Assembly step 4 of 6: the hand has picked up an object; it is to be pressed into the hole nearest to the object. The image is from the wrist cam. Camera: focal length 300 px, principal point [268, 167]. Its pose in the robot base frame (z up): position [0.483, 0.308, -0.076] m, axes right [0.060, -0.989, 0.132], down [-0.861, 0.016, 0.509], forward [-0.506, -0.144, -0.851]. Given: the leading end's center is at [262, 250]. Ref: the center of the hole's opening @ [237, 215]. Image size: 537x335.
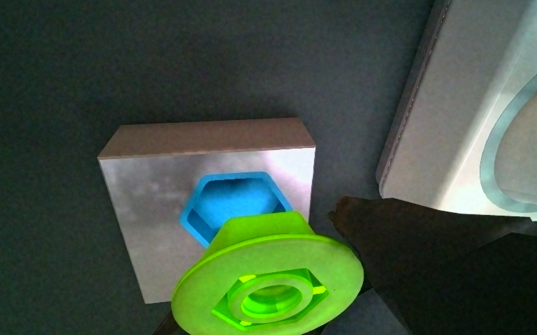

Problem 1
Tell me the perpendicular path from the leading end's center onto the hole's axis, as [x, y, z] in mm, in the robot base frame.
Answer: [-5.7, 4.6, 0.0]

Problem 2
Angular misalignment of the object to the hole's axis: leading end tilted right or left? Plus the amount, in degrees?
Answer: 2° left

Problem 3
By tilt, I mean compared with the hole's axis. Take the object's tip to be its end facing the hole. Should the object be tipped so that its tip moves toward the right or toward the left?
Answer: Its tip should move toward the right.

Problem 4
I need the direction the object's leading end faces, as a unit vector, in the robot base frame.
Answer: [0.12, 0.05, -0.99]

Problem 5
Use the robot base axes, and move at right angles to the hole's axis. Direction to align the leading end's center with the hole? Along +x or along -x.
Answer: -x

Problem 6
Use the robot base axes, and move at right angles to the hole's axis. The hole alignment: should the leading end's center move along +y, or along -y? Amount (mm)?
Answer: 4.6 mm +y

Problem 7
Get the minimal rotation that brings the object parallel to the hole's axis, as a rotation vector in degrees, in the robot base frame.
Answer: [-3, 7, 0]

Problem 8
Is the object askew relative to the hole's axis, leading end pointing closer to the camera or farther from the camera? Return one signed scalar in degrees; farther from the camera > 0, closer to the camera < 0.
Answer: -7

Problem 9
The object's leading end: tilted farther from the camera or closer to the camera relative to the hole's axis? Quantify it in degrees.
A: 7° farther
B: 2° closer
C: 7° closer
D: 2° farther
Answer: C

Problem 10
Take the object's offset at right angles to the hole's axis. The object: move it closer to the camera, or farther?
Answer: Farther

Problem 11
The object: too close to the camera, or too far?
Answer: Too close
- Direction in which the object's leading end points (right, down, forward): [-0.17, -0.61, 0.78]
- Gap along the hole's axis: 19.1 mm
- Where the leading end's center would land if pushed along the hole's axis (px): [254, 199]
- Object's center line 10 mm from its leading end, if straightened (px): [268, 289]
